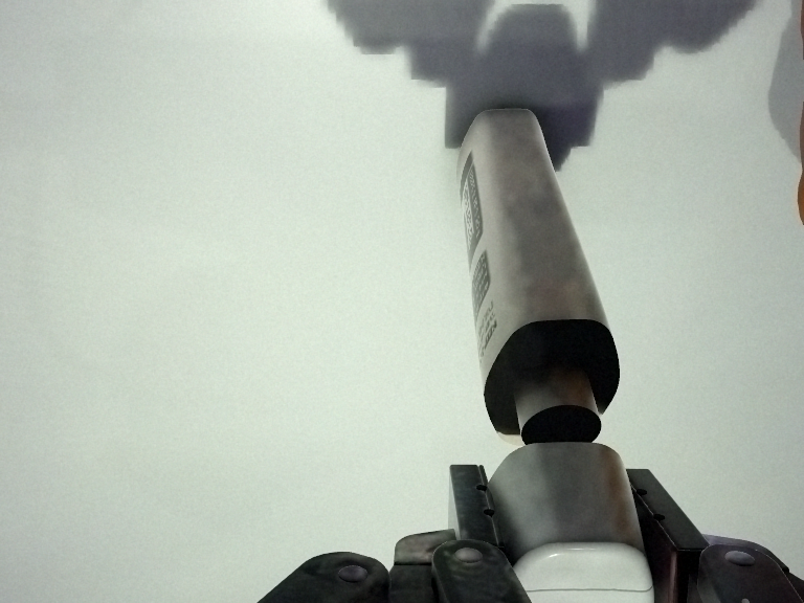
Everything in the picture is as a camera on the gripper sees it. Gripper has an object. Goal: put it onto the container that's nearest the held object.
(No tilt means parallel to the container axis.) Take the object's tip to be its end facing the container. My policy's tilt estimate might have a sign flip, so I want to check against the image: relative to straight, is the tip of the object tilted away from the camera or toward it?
The tip is tilted away from the camera.
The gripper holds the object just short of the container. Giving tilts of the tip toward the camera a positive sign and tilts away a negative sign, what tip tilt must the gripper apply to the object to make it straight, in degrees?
+5°
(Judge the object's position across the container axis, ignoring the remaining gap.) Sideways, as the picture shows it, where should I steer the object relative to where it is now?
Further right
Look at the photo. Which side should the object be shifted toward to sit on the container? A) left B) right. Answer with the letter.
B
